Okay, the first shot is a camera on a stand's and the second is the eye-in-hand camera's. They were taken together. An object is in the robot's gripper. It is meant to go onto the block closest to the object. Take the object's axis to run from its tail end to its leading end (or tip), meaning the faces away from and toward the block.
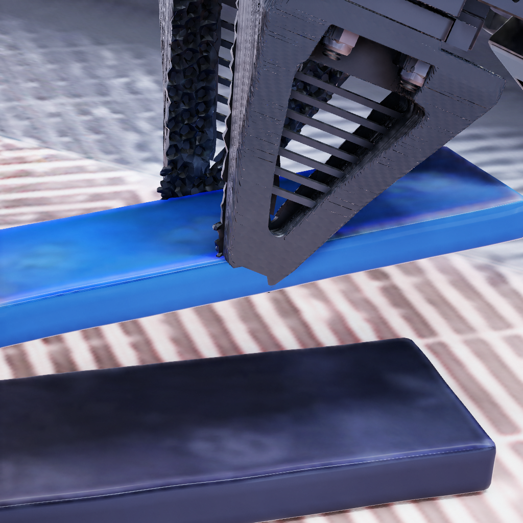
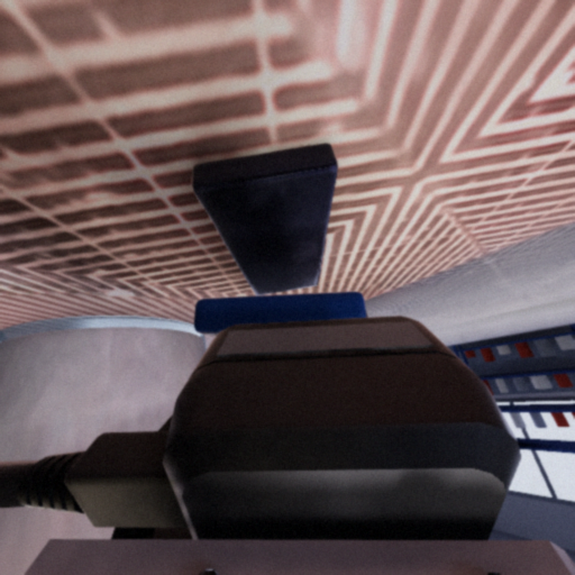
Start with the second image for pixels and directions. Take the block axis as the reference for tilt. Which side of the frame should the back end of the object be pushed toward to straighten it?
Right
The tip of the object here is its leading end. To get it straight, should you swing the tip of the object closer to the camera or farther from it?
farther
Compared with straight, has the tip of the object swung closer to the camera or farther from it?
closer
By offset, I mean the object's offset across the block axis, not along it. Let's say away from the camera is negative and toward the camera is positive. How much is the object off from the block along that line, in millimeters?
+4.4 mm
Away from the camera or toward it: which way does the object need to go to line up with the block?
away
